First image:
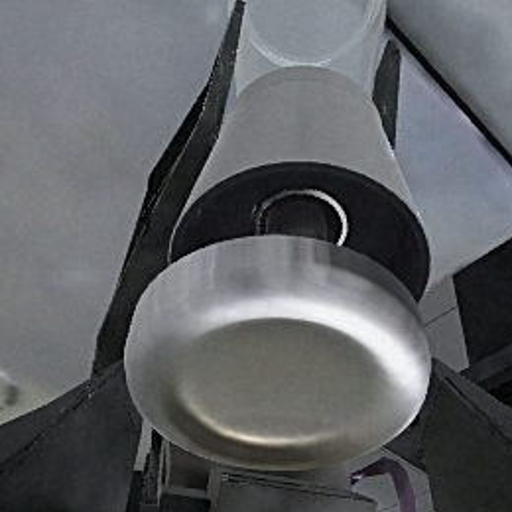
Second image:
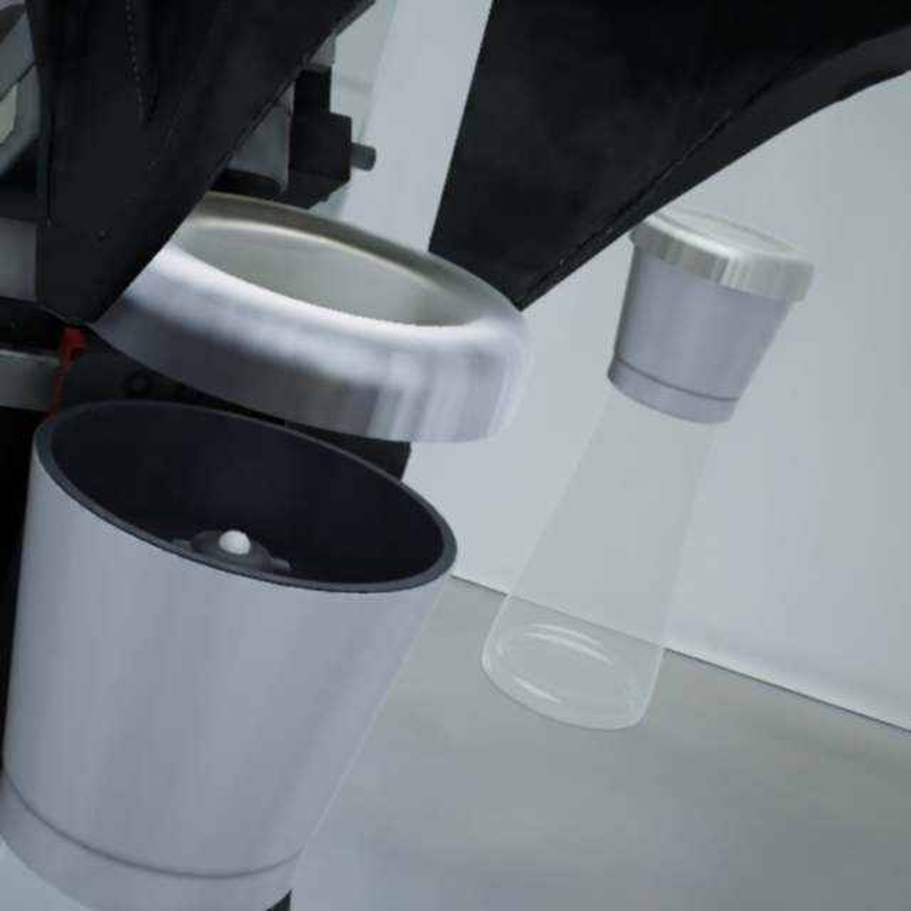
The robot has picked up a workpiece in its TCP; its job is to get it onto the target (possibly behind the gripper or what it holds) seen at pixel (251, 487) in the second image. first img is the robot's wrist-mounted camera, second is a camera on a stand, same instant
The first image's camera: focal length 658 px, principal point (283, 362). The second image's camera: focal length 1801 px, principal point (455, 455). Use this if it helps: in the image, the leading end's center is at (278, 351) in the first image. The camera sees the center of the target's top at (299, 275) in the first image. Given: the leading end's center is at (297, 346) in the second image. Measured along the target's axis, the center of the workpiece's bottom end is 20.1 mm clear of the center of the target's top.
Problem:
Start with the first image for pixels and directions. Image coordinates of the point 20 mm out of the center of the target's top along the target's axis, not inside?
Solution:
(297, 337)
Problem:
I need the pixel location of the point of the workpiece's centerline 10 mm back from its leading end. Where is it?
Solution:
(277, 386)
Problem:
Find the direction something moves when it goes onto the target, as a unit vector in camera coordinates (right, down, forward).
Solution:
[0.04, -0.76, 0.65]
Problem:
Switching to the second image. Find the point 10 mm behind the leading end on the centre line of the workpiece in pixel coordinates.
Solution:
(316, 280)
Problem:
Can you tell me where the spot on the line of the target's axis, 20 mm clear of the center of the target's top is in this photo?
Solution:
(290, 357)
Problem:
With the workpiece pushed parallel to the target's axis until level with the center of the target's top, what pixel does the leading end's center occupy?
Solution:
(259, 474)
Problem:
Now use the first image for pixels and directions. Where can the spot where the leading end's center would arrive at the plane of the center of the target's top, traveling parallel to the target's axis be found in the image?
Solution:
(281, 289)
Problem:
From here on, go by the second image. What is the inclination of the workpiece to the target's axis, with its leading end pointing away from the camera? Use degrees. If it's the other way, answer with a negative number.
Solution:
1
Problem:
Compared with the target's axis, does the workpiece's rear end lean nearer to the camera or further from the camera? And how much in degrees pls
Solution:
1 degree nearer
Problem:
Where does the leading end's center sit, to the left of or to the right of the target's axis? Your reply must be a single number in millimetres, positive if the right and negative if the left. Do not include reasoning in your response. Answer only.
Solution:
0.5
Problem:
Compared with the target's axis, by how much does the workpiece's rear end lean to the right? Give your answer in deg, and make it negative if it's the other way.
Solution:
-1
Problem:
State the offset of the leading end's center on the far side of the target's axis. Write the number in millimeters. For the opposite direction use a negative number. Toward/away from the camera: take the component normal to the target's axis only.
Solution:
6.2
